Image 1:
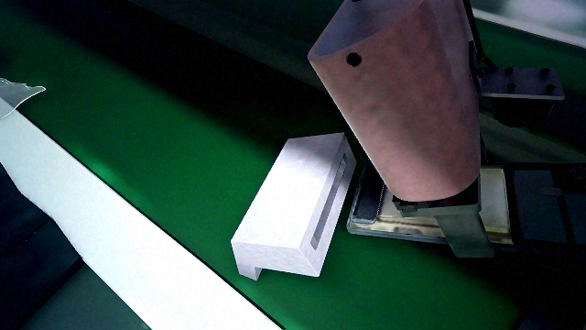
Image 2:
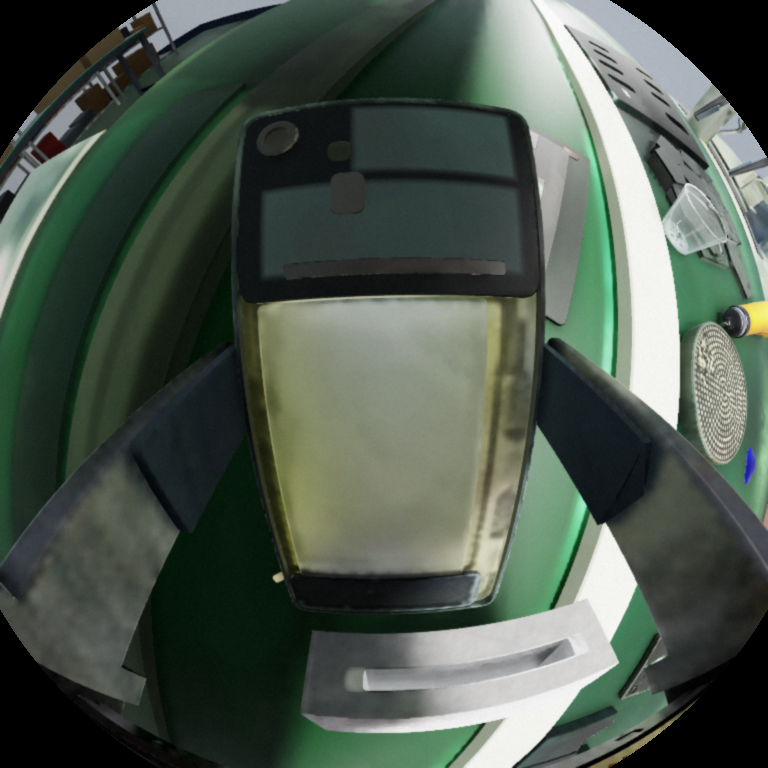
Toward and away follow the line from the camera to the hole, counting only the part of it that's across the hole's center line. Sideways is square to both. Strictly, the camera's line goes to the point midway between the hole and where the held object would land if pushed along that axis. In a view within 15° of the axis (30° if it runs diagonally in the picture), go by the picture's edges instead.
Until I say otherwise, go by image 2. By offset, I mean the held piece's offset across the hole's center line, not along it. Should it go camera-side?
Yes.

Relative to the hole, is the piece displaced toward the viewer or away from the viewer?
Away from the viewer

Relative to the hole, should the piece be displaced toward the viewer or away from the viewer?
Toward the viewer

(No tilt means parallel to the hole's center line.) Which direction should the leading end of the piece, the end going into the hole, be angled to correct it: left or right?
left

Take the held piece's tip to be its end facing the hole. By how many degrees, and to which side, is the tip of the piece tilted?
3° to the right

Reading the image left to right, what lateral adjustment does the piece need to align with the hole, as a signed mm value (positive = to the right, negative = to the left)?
+36.5 mm

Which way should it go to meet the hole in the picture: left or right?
Right

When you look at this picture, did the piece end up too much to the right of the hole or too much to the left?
left

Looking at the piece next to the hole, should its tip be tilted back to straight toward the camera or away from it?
Its tip should be tilted back away from the camera.

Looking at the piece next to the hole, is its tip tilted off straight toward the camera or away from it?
Its tip is tilted off toward the camera.
